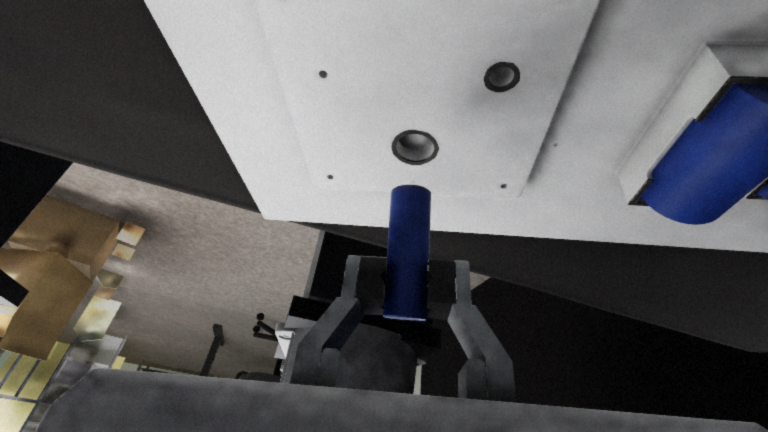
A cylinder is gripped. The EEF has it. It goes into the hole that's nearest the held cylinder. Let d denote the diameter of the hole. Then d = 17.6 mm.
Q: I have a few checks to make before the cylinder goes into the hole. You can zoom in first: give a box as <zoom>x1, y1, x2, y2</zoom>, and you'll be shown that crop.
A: <zoom>240, 100, 510, 370</zoom>
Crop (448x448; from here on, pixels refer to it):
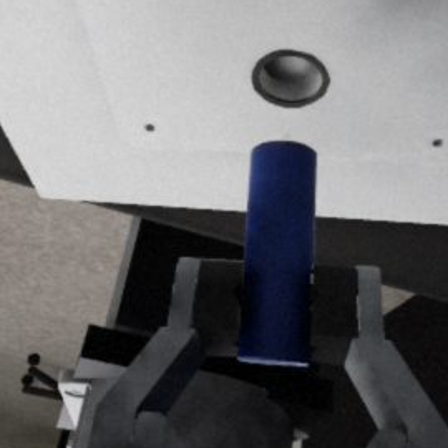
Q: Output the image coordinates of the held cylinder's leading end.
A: (283, 152)
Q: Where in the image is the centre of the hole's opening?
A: (290, 80)
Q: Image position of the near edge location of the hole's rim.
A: (292, 56)
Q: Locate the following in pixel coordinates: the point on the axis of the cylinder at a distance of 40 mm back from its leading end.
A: (276, 317)
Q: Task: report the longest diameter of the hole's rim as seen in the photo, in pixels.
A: 63 px
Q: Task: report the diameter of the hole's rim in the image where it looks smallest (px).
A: 46 px
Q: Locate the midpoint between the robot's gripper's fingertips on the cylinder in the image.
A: (278, 267)
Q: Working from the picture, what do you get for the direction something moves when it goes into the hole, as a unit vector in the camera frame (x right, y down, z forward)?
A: [0.11, -0.81, 0.58]
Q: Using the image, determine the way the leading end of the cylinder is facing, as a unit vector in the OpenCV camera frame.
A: [0.07, -0.94, 0.32]
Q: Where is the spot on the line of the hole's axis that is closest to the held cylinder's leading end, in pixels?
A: (282, 165)
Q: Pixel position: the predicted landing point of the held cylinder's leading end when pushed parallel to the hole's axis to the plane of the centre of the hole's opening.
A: (291, 67)
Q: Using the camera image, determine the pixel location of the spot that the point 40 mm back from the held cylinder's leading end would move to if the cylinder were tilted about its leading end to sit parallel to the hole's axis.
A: (269, 301)
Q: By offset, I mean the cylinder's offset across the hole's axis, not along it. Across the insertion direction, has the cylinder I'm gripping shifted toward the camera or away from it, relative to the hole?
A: It has shifted toward the camera.
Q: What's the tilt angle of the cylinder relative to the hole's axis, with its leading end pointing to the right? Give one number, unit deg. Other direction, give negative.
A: -2
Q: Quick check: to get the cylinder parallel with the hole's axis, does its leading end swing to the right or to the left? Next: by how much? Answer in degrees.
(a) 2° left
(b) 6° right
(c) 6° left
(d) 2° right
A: d
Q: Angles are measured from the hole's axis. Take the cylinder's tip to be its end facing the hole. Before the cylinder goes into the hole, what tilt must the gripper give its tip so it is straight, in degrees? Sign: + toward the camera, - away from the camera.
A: -17°
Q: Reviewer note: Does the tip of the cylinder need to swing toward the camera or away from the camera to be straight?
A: The tip needs to swing 17° away from the camera.
